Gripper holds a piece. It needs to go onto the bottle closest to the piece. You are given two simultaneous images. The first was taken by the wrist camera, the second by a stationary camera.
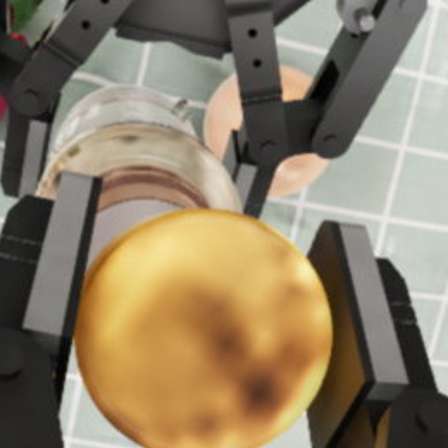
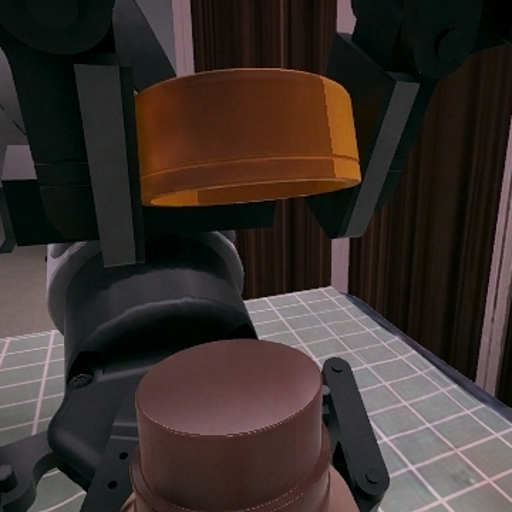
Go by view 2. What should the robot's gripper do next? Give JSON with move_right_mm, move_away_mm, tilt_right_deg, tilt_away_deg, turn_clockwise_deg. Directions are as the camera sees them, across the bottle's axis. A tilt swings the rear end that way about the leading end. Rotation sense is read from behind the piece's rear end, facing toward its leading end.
{"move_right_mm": -5.0, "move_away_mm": -5.3, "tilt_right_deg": 5, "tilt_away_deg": -14, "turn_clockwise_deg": 0}
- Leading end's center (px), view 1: [193, 326]
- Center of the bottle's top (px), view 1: [144, 277]
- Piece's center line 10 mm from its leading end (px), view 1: [201, 333]
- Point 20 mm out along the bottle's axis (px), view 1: [148, 310]
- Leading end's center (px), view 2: [253, 194]
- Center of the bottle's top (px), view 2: [233, 377]
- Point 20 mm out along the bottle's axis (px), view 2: [228, 279]
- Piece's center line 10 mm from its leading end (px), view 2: [246, 139]
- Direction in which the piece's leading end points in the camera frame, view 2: [0.11, 0.99, 0.07]
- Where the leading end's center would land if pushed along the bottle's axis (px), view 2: [258, 362]
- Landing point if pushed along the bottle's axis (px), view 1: [177, 266]
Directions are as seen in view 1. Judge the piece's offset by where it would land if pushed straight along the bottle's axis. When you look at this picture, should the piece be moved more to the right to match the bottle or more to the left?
left
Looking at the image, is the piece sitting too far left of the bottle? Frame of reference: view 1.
No
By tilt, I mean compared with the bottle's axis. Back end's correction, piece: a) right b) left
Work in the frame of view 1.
b
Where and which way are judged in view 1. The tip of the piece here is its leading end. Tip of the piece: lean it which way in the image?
Right
